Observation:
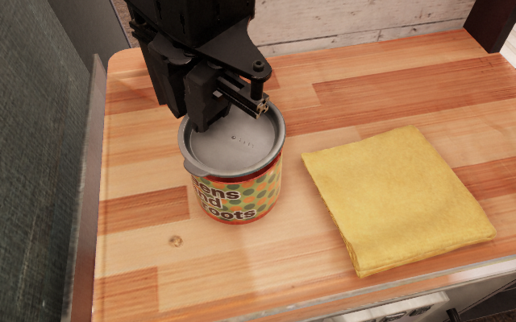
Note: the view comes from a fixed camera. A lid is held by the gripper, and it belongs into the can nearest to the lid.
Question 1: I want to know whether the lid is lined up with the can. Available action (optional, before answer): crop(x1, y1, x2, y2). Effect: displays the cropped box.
crop(110, 40, 300, 230)
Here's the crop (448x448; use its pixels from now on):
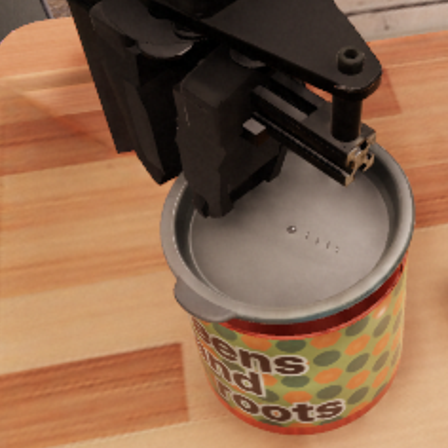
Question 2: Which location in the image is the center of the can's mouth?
[290, 240]
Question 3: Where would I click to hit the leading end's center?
[289, 227]
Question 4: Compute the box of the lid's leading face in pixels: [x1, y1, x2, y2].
[185, 149, 395, 316]
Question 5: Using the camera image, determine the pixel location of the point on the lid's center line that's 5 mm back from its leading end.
[287, 215]
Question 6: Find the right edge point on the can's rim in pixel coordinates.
[403, 229]
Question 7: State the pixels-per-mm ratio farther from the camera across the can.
2.8
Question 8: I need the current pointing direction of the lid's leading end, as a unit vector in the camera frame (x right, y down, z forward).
[0.06, 0.56, 0.83]
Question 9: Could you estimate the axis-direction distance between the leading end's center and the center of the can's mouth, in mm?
5.5 mm
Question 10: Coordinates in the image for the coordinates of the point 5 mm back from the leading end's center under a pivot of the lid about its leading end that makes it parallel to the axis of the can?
[288, 214]
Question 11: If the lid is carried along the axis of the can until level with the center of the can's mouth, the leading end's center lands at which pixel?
[291, 240]
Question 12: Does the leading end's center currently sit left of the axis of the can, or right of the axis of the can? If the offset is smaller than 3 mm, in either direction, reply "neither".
neither
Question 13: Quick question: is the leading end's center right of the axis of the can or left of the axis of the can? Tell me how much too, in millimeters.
Right, 0.2 mm
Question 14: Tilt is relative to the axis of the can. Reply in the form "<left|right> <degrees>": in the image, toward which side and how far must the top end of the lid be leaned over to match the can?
right 3
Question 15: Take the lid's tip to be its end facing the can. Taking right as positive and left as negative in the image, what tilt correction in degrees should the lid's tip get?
-3°
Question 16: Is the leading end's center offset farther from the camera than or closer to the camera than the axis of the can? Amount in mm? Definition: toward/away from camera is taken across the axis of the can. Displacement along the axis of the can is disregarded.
Farther, 0.1 mm
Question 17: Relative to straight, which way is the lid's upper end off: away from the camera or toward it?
Its upper end is off toward the camera.
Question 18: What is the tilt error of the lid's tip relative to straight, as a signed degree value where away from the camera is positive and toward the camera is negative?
+2°
